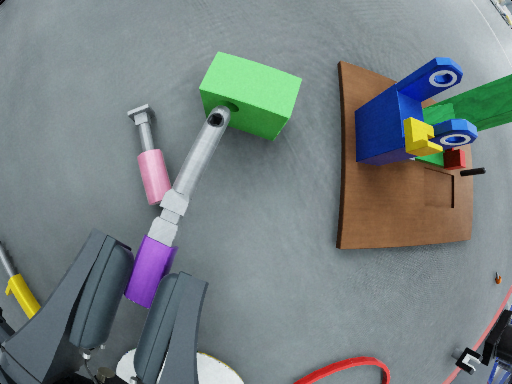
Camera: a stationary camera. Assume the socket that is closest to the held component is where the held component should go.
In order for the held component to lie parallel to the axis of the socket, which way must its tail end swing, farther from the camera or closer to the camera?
farther
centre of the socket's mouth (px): x=228, y=106
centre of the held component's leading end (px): x=224, y=109
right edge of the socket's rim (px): x=238, y=110
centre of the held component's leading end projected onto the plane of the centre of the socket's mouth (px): x=225, y=106
